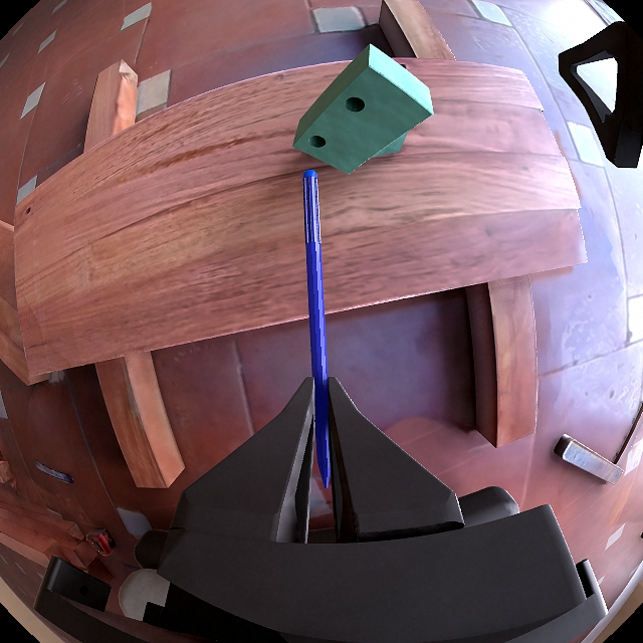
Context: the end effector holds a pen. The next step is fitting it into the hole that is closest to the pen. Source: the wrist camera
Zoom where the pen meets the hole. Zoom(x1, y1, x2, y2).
zoom(230, 110, 400, 280)
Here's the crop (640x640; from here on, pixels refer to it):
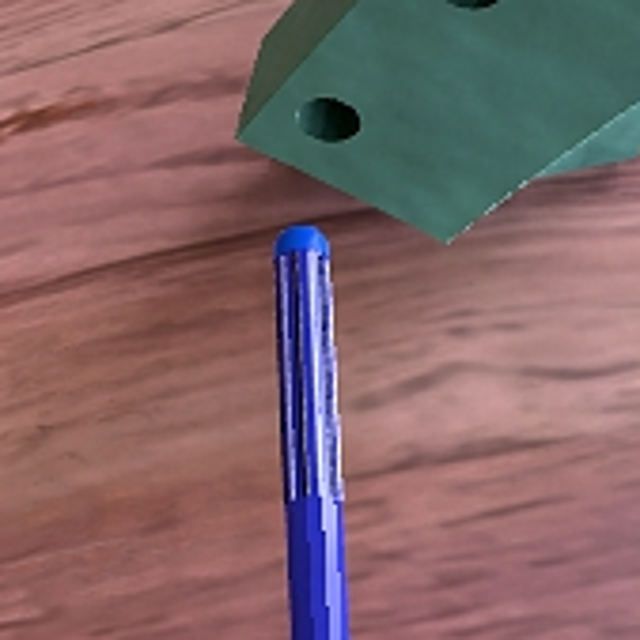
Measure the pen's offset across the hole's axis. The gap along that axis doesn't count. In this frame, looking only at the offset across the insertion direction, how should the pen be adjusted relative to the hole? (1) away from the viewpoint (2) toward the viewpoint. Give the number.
1
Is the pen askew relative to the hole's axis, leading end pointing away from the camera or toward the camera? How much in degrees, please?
5.0° toward
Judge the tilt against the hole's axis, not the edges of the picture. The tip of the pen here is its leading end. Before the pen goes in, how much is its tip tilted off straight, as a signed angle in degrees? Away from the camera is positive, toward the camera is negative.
-5.0°
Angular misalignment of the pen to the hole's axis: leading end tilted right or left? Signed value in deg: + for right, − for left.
-11.2
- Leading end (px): (299, 236)
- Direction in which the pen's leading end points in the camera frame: [-0.05, -1.00, 0.08]
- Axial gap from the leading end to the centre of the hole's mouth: 29.8 mm
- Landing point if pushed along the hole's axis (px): (331, 84)
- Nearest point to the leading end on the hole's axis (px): (297, 271)
